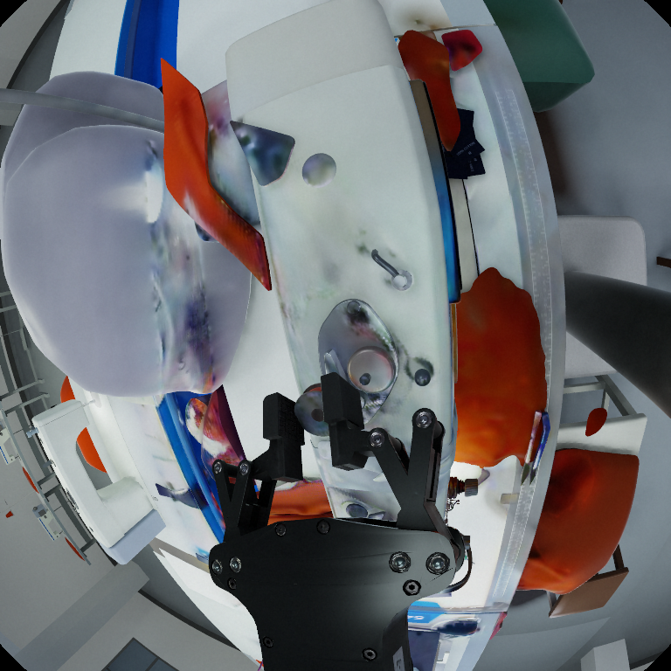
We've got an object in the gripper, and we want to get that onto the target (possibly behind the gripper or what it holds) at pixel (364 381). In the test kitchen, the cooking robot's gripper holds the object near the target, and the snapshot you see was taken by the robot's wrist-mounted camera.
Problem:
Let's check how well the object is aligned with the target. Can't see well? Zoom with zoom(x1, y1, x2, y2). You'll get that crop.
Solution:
zoom(270, 350, 370, 450)
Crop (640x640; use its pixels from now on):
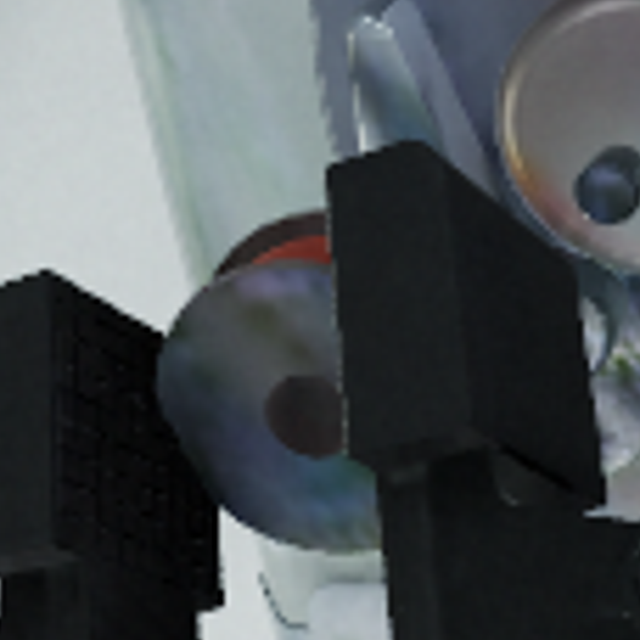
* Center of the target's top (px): (604, 197)
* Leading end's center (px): (354, 352)
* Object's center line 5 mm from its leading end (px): (332, 388)
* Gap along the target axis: 35 mm
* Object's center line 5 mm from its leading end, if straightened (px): (326, 386)
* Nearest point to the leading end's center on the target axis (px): (474, 400)

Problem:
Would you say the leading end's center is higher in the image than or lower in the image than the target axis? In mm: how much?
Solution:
Higher, 2 mm

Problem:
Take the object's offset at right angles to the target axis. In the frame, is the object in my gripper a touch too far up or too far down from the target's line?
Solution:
up

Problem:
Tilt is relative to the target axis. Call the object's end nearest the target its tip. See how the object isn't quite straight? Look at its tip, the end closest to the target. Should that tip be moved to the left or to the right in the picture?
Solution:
Right

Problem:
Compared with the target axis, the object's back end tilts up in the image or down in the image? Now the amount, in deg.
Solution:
Down, 1°

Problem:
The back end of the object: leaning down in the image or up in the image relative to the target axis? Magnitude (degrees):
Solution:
Down, 1°
